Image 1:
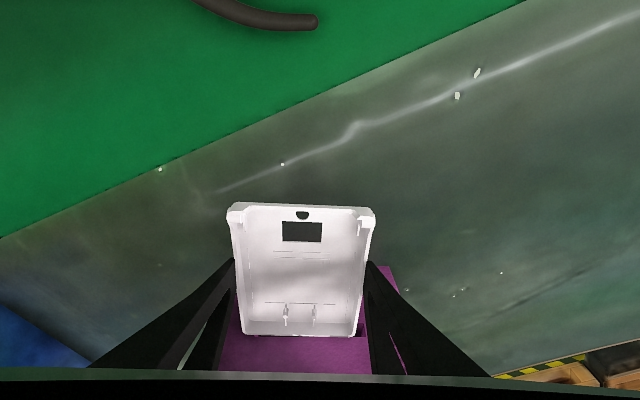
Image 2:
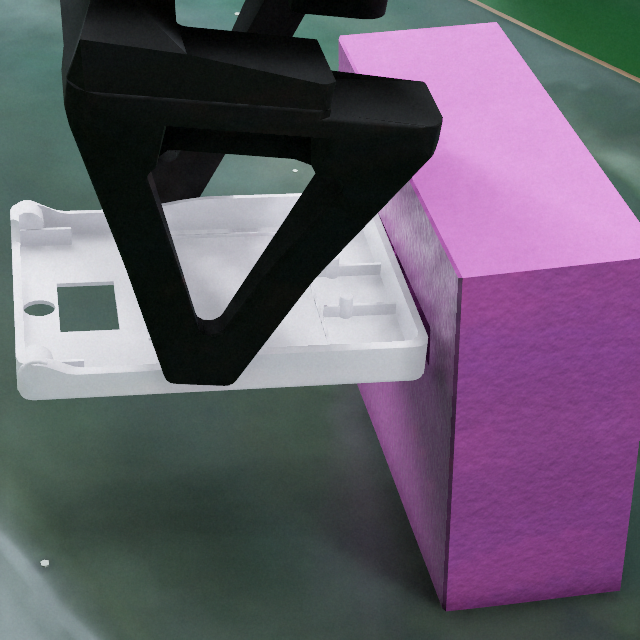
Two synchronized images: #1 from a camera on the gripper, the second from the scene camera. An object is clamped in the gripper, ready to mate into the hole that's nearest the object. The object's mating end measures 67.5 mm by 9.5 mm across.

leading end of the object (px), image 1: (299, 329)
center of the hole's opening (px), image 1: (310, 329)
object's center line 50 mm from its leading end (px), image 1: (300, 268)
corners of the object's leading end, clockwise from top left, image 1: (247, 321), (351, 324), (353, 338), (244, 335)
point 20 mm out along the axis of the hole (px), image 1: (311, 305)
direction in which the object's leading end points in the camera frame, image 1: [-0.05, 0.87, 0.48]
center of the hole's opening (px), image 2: (393, 266)
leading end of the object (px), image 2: (396, 279)
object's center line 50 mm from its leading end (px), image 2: (180, 288)
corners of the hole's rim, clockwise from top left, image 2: (362, 178), (430, 328), (429, 366), (362, 214)
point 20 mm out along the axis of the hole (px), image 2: (310, 275)
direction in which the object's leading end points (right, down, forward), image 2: [0.98, -0.04, 0.18]
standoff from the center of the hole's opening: 0.9 mm
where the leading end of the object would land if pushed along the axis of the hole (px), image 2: (400, 278)
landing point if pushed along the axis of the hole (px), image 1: (299, 330)
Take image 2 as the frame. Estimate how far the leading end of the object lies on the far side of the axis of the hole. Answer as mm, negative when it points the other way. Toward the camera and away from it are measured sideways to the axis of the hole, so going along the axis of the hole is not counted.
-6.2
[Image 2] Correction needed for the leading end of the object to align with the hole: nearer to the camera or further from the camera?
further
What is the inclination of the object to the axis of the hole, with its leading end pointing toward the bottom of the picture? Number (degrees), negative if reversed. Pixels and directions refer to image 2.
4
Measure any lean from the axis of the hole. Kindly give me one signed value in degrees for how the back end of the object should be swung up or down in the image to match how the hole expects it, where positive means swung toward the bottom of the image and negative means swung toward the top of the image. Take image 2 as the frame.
+4°
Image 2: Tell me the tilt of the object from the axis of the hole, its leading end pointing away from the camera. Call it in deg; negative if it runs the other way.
1
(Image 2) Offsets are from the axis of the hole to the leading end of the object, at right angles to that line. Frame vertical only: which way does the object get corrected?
Toward the top
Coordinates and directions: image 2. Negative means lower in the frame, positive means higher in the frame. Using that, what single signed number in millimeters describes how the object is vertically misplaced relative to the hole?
-3.0 mm
